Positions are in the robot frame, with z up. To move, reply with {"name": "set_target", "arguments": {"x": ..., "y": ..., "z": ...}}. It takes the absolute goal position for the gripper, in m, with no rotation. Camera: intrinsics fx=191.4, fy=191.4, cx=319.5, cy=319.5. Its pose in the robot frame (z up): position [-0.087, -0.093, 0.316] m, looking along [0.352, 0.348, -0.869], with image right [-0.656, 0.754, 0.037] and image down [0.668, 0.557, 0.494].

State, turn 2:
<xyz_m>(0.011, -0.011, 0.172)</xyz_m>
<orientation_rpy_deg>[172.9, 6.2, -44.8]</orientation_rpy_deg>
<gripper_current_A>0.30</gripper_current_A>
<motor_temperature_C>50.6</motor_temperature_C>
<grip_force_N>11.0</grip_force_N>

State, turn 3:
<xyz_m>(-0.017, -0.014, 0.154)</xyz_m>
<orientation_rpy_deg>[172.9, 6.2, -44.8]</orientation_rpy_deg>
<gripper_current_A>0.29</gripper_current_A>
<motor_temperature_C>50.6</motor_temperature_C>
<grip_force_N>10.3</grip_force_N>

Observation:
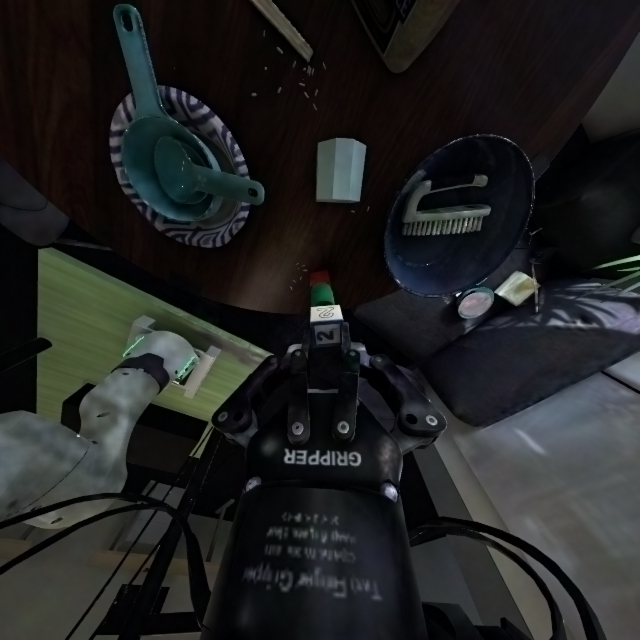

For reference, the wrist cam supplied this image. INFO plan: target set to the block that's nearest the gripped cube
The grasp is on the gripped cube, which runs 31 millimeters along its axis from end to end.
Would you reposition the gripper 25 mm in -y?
{"name": "set_target", "arguments": {"x": -0.017, "y": -0.039, "z": 0.154}}
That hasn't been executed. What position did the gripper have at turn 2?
(0.011, -0.011, 0.172)
